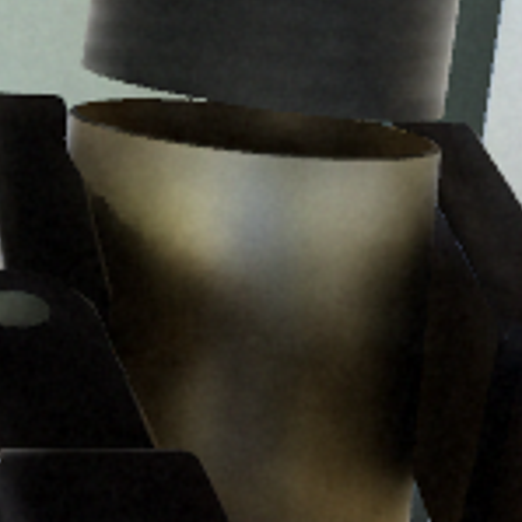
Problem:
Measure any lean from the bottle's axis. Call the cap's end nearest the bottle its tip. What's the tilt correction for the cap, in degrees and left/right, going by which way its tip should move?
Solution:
2° right
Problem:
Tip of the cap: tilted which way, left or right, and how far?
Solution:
2° to the left
